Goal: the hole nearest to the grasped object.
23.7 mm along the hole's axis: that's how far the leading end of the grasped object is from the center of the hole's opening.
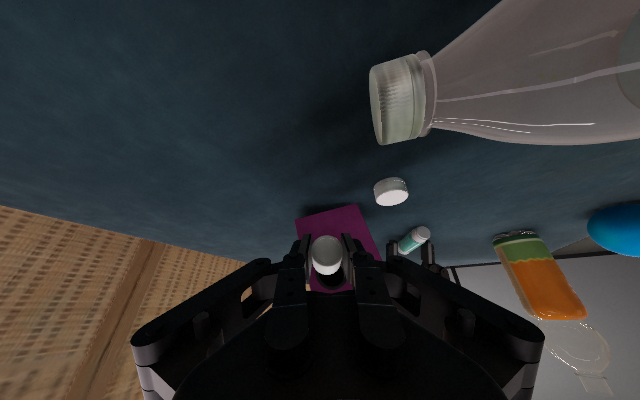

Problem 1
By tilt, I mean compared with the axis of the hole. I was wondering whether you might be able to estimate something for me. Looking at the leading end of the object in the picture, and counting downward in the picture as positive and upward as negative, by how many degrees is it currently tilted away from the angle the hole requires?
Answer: +5°

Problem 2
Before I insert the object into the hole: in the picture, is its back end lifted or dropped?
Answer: Lifted

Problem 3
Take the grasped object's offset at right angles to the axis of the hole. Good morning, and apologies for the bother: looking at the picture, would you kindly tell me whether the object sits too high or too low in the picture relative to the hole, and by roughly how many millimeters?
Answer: Too high, by 6 mm

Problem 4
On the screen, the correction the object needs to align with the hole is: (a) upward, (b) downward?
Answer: (b) downward
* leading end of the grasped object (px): (326, 259)
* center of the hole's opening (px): (331, 271)
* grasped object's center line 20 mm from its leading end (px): (326, 252)
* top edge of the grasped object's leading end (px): (326, 246)
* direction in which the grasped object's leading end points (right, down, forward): [0.02, 0.57, 0.82]
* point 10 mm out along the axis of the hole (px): (332, 270)
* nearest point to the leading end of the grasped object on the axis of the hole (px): (332, 267)
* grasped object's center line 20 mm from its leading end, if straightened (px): (326, 254)
